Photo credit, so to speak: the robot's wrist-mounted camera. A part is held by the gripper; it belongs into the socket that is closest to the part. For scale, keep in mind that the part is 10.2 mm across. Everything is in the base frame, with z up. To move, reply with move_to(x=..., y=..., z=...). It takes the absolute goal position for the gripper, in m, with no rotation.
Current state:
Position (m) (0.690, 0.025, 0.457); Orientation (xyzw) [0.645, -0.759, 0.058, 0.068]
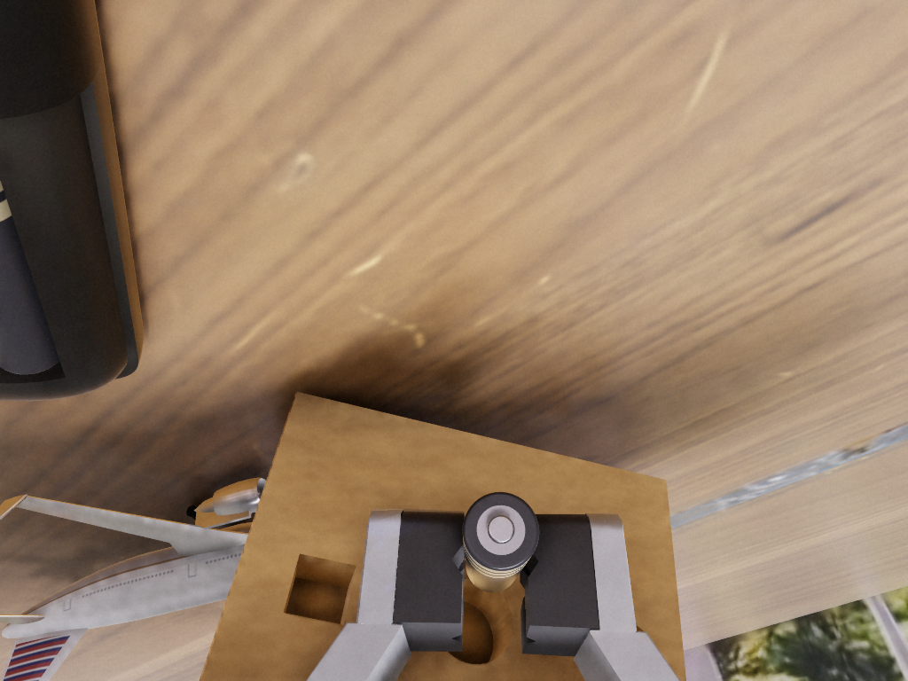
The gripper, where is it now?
(0.690, 0.025, 0.457)
